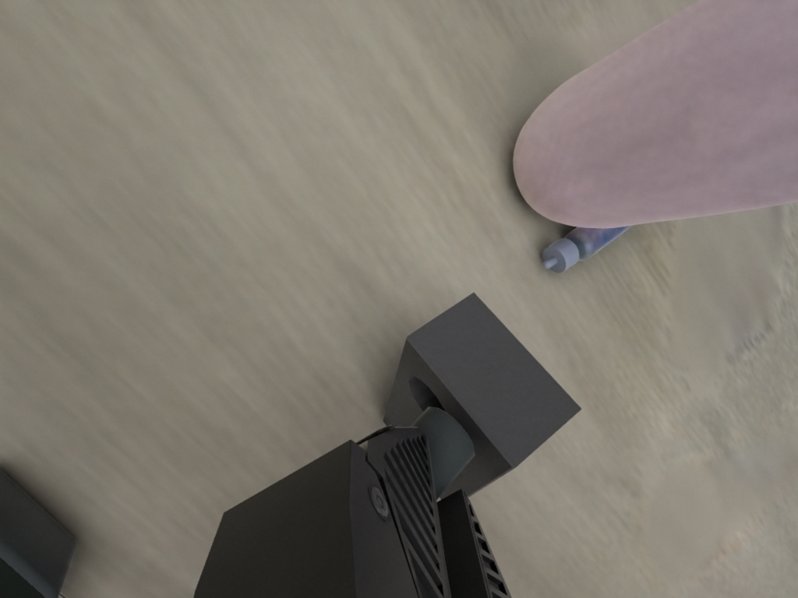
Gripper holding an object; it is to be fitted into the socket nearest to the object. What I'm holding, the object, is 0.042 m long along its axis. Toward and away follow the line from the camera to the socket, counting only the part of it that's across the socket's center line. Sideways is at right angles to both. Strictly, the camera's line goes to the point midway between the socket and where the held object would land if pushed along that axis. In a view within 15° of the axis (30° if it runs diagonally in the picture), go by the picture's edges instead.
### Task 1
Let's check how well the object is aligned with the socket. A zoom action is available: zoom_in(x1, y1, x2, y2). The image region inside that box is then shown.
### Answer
zoom_in(390, 300, 580, 490)
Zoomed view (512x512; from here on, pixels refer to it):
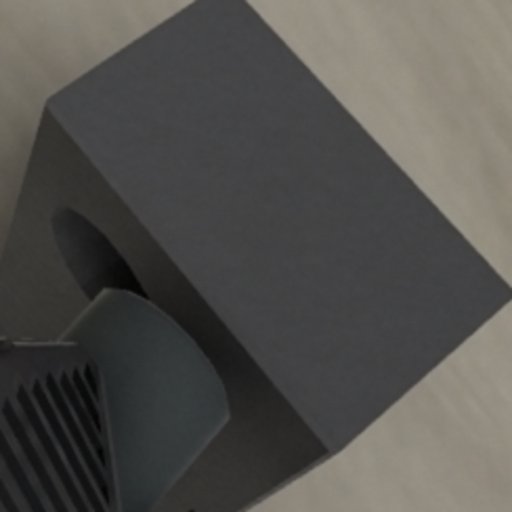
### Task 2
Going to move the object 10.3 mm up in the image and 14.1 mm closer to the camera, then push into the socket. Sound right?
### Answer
Not yet. That move goes the wrong way. Tilt the object's back end 6 degrees up in the image, pivoting on its leading end. Move the object 10.3 mm up in the image and 14.1 mm farther from the camera. Then push it straight in.
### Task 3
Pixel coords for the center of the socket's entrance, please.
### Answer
[104, 278]
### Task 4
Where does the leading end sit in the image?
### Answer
[168, 350]
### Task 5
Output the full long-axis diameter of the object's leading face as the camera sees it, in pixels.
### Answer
179
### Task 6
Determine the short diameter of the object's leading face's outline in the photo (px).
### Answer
53
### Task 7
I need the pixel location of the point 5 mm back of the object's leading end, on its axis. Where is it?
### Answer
[136, 383]
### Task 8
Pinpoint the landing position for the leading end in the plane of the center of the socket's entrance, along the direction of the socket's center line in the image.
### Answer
[194, 329]
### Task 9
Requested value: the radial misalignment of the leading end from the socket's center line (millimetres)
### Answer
17.5
